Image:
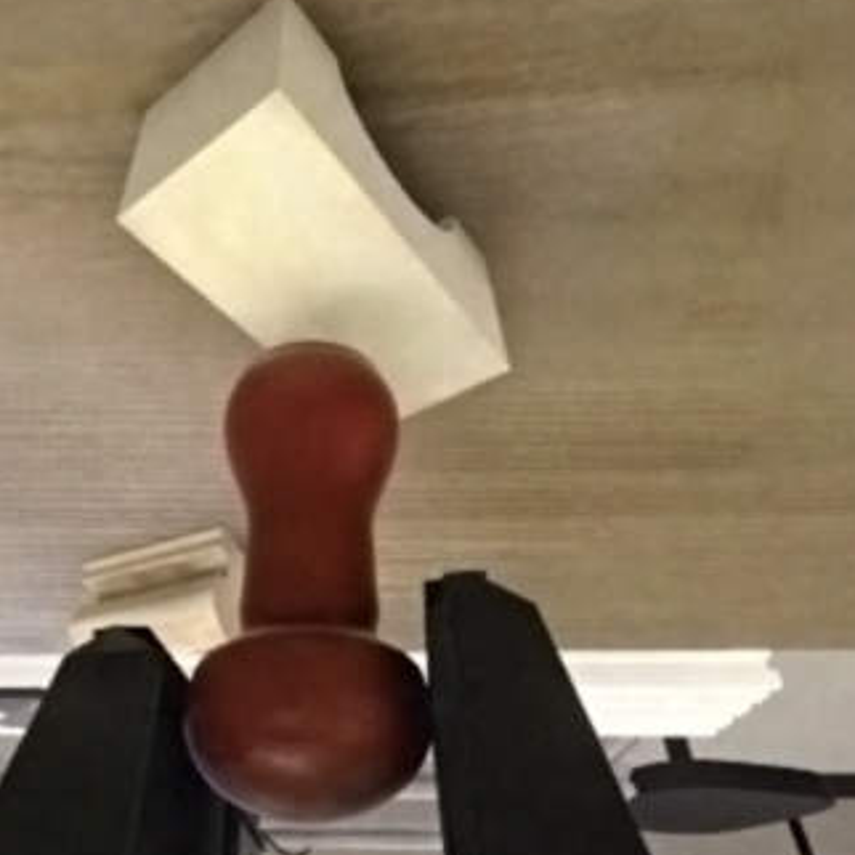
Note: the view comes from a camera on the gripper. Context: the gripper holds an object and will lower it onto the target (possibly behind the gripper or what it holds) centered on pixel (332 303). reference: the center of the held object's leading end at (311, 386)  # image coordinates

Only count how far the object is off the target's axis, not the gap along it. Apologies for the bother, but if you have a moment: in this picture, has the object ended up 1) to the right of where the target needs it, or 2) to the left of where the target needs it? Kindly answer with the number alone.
2
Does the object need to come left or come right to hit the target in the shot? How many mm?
Right, 3.2 mm
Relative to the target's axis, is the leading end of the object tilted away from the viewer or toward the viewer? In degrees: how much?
3.3° toward
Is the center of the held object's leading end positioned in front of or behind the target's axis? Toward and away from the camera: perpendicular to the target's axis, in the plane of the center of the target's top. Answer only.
Behind
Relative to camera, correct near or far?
Near
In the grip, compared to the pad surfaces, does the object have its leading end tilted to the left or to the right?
Right
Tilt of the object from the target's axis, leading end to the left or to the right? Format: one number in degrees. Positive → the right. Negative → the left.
0.3
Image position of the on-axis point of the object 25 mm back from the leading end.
(310, 535)
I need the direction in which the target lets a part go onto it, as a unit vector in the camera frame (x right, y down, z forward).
[0.02, -0.78, 0.62]
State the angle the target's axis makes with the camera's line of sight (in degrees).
41.5
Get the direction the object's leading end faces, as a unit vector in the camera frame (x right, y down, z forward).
[0.02, -0.82, 0.58]
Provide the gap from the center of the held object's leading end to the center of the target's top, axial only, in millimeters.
9.6
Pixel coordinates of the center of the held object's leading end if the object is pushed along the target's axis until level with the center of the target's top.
(312, 342)
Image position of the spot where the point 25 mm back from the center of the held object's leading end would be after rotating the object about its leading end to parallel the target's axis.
(310, 529)
